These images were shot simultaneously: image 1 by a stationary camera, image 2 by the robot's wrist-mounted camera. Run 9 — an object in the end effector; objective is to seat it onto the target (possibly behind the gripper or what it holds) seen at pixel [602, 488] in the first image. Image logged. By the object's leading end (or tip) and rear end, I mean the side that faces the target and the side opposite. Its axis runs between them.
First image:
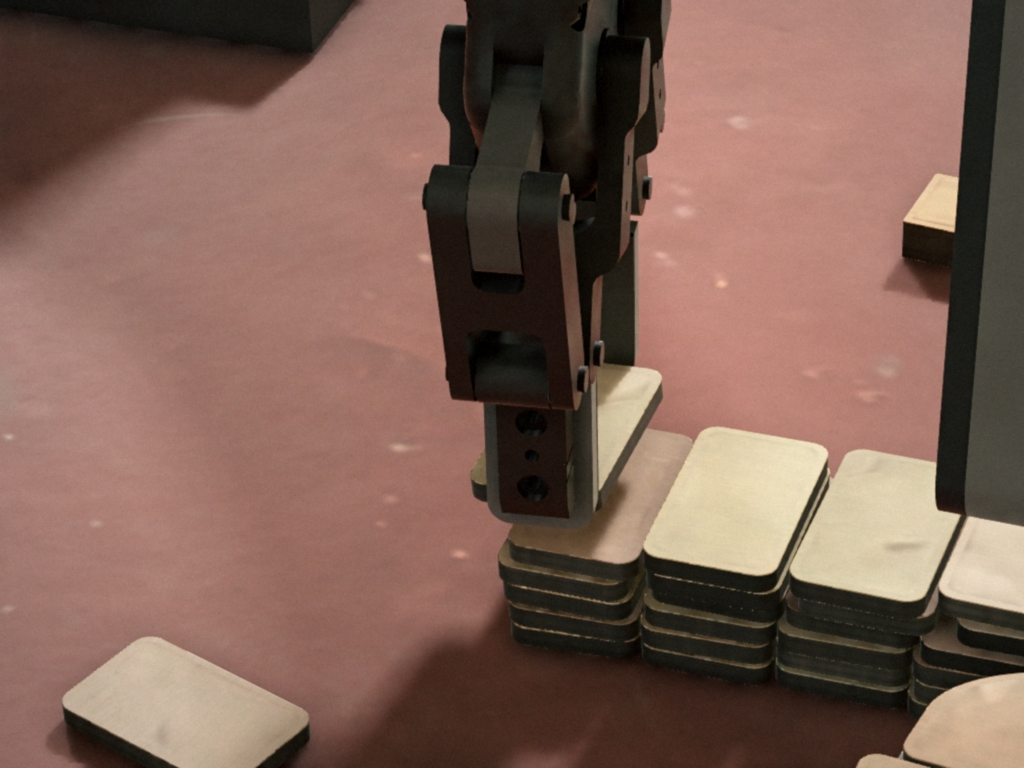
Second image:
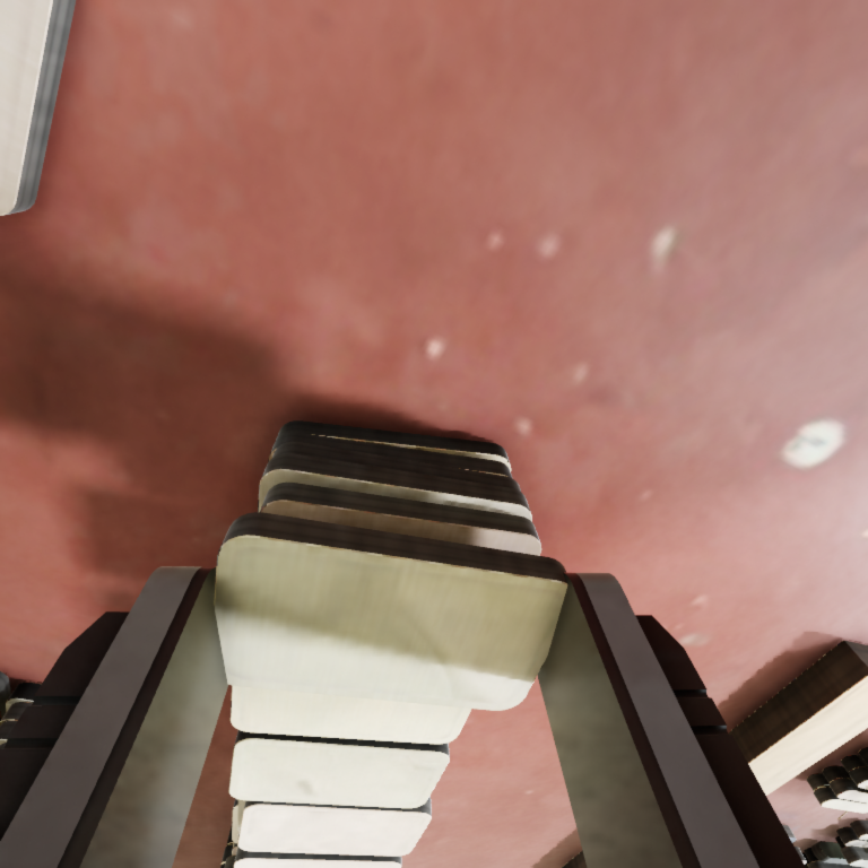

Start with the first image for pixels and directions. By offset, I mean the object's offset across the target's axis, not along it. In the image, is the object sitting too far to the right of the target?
No

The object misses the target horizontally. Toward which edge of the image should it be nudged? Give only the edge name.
right

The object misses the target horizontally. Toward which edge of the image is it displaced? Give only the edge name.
left

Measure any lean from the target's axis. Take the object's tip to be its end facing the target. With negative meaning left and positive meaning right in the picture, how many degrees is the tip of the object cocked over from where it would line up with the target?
4°
